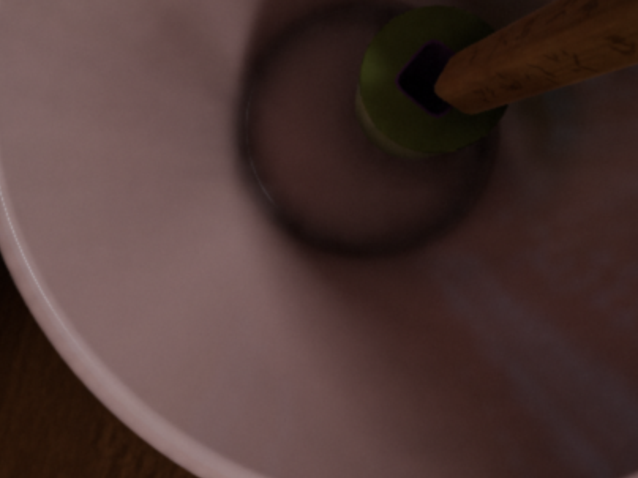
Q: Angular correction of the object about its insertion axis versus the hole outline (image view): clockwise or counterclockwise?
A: clockwise
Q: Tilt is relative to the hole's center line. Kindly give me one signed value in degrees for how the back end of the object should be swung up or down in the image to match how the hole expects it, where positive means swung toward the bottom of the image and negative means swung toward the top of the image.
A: +3°
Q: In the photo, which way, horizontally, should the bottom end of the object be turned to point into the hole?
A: Right
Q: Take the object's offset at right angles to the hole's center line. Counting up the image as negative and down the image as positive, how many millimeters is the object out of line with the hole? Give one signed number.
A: +2 mm
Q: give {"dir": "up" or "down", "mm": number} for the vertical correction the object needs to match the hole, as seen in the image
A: {"dir": "up", "mm": 2}
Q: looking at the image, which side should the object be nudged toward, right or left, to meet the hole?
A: left
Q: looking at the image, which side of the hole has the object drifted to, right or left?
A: right
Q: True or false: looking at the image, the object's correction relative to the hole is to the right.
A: False
